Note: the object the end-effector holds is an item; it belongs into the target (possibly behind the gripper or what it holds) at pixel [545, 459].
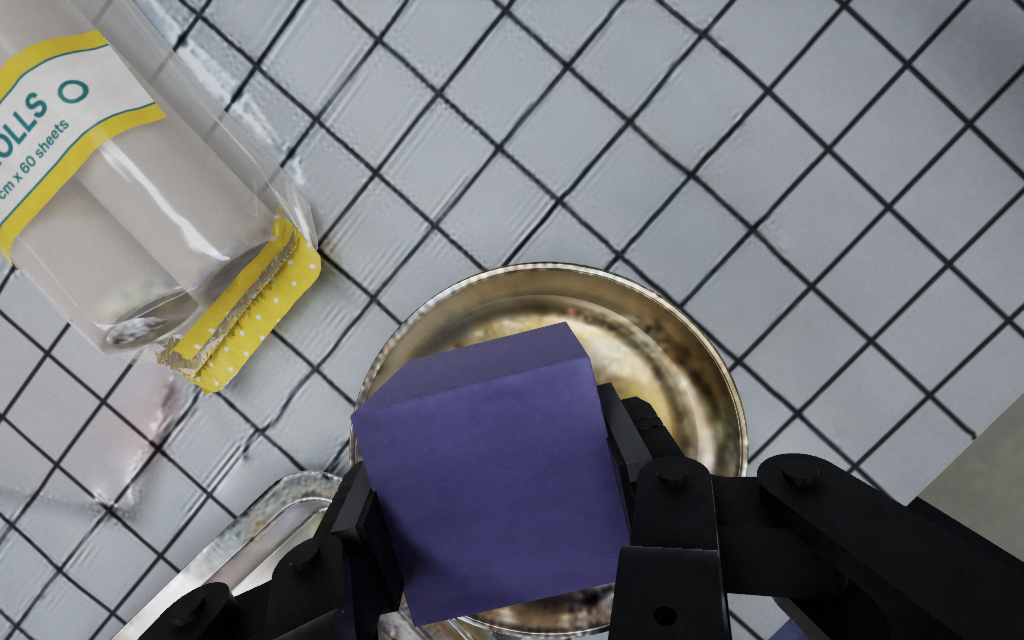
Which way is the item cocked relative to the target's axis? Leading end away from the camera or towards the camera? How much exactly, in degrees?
Towards, 1 degree
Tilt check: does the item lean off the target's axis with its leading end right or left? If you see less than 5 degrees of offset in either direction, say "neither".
neither
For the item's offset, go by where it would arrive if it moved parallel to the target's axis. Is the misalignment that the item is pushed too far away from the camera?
No
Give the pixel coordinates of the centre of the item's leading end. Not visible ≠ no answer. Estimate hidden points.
[505, 417]
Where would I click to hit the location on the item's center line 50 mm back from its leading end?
[499, 496]
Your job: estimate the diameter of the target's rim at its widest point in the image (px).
378 px
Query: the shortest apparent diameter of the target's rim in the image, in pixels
355 px
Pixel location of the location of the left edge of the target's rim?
[361, 434]
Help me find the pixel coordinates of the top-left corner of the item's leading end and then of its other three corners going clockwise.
[405, 361], [566, 320], [602, 471], [448, 507]
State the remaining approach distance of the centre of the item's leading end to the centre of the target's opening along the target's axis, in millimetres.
17.5 mm
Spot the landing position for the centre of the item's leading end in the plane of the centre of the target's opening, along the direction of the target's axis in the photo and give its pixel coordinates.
[509, 401]
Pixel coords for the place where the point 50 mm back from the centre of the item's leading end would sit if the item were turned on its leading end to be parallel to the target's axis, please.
[485, 489]
